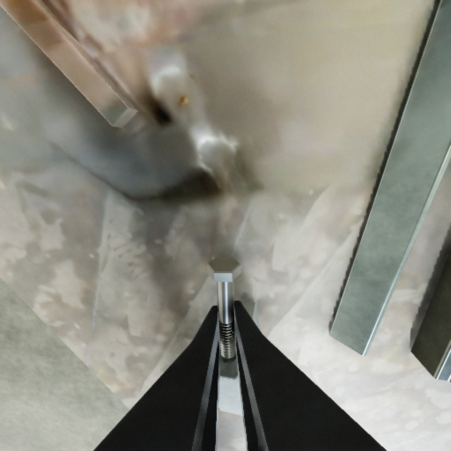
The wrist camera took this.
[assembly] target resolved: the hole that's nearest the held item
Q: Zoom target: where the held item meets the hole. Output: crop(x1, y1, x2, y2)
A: crop(180, 300, 280, 400)
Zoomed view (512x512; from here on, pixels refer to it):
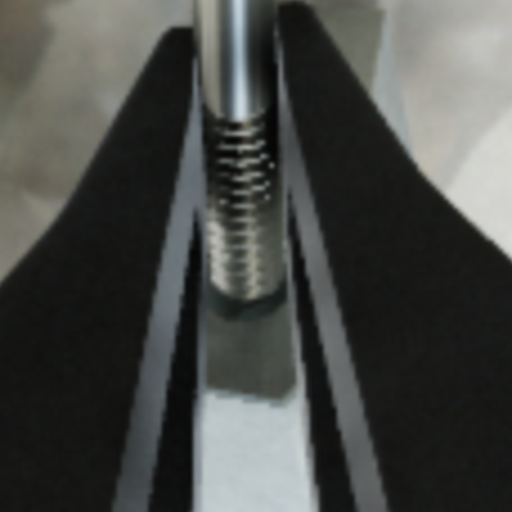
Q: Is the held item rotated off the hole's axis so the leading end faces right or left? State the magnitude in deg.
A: left, 9°
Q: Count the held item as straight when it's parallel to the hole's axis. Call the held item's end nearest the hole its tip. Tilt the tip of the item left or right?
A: Right
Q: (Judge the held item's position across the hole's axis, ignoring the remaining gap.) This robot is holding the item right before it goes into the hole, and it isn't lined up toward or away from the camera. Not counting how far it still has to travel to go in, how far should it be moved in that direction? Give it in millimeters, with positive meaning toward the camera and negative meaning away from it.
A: -2.1 mm
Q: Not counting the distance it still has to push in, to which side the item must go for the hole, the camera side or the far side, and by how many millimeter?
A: To the far side, 2.1 mm.
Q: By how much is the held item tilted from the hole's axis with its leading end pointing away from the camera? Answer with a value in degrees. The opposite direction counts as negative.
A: 4
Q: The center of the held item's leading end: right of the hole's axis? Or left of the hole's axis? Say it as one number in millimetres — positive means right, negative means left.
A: 0.0
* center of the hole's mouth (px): (248, 274)
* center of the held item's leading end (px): (247, 269)
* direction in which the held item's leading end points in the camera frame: [0.04, 0.93, 0.37]
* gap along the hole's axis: 3.0 mm
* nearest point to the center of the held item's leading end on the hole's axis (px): (243, 253)
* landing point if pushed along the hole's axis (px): (253, 291)
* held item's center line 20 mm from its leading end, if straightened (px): (206, 118)
